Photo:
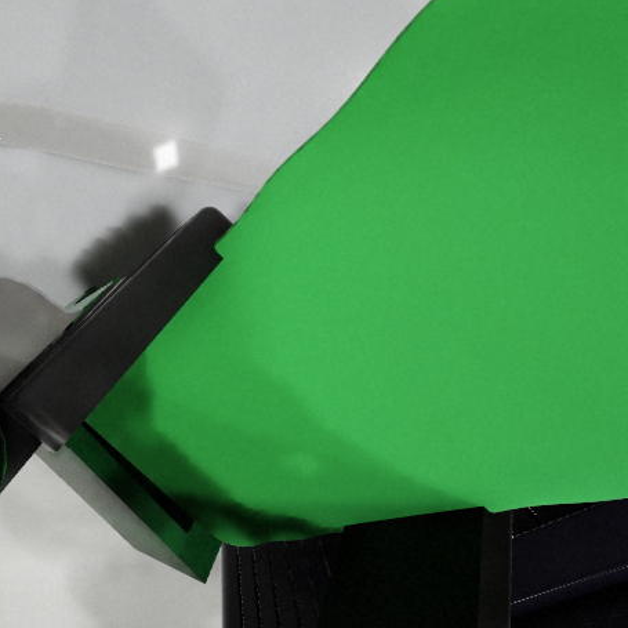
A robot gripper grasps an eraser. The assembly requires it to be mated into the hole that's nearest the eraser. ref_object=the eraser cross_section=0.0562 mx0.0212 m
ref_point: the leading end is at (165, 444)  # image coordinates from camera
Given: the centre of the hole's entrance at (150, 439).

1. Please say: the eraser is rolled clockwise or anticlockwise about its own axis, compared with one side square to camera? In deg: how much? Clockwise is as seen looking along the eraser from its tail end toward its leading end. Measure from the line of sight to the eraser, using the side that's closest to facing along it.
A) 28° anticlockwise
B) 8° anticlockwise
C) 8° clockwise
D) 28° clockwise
A
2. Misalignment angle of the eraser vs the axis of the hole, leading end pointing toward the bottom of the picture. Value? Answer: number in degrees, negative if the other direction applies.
+16
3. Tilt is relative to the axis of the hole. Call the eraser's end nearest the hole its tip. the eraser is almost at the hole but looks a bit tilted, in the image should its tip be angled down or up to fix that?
its tip should be angled up.
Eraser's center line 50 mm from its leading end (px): (303, 370)
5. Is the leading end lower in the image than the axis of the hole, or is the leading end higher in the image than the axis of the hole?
Lower
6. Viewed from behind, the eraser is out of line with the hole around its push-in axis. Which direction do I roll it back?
Counterclockwise
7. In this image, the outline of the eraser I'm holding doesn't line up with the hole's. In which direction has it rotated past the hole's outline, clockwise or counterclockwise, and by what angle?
Clockwise, 2°.
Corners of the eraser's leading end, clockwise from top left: (120, 360), (241, 471), (218, 543), (72, 413)
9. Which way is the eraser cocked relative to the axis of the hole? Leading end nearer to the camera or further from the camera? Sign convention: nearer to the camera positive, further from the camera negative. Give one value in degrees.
-7
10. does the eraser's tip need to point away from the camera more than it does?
no
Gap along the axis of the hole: 11 mm
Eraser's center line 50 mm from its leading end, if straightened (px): (340, 458)
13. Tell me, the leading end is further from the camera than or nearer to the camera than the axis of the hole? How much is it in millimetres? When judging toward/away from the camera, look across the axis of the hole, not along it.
Nearer, 2 mm
